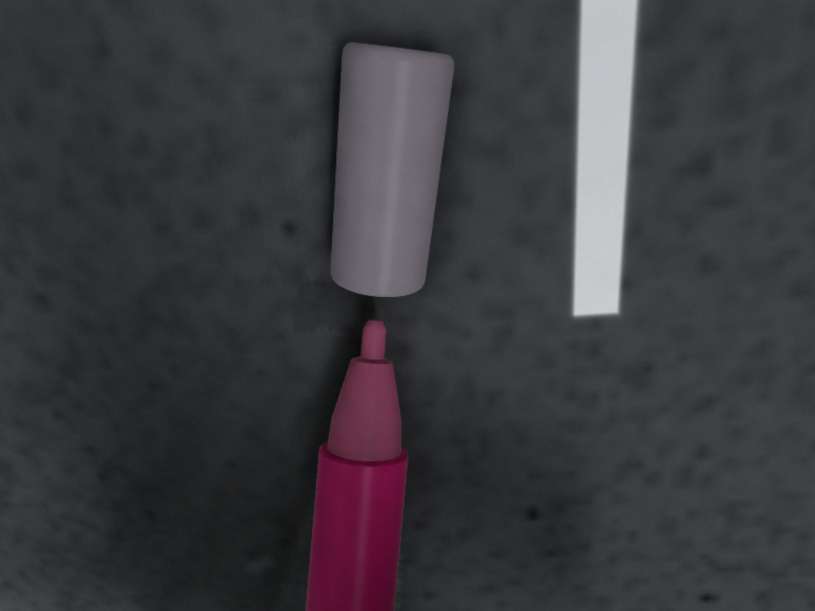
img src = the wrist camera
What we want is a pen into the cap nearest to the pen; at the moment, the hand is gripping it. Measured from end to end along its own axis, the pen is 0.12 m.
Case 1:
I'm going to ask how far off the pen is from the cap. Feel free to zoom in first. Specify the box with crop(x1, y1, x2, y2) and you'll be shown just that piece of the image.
crop(230, 240, 540, 550)
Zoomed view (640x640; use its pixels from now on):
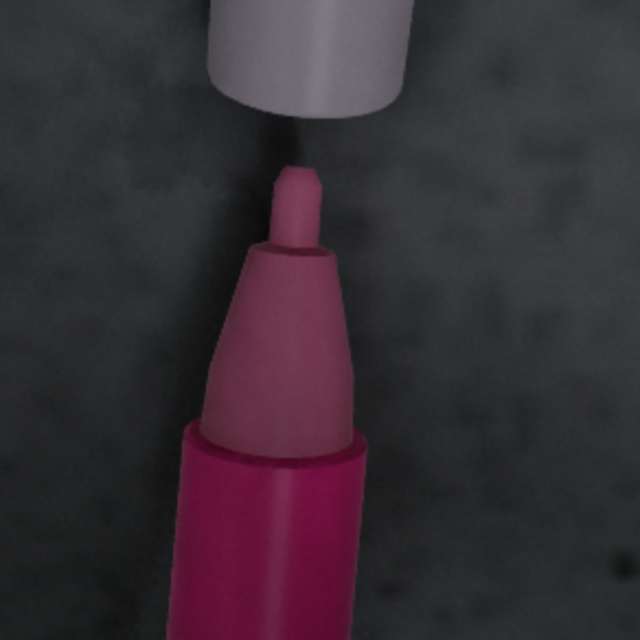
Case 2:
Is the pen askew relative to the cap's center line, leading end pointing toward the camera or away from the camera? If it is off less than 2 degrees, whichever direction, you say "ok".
away
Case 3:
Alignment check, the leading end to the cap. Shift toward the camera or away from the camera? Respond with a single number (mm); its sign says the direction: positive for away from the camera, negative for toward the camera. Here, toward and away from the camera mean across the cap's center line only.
2.2
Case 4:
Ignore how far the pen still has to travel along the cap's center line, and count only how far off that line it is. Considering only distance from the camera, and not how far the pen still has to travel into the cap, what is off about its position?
It is too close to the camera
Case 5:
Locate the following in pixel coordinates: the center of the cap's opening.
(305, 78)
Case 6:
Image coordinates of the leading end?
(299, 167)
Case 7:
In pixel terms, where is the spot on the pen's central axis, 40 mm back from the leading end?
(259, 633)
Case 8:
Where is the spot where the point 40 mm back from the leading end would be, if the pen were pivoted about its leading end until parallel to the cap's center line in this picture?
(265, 524)
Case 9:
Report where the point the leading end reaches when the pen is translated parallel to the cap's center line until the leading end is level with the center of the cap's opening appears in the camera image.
(307, 88)
